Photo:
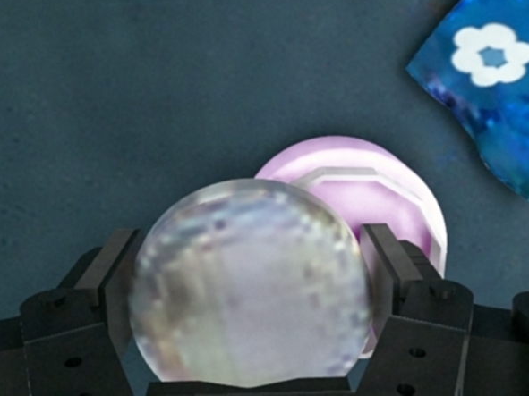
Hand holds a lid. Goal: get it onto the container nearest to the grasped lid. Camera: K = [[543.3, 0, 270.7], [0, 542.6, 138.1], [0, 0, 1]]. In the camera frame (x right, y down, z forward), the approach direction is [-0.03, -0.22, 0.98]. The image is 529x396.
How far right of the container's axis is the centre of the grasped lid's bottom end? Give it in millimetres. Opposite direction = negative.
-25.1
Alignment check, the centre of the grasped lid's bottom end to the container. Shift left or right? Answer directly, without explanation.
right
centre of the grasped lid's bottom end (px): (251, 289)
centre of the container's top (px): (346, 271)
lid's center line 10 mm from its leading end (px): (251, 310)
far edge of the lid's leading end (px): (271, 390)
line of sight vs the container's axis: 28 deg
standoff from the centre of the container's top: 4.0 mm
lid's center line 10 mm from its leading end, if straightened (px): (251, 310)
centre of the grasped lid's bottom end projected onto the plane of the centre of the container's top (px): (251, 282)
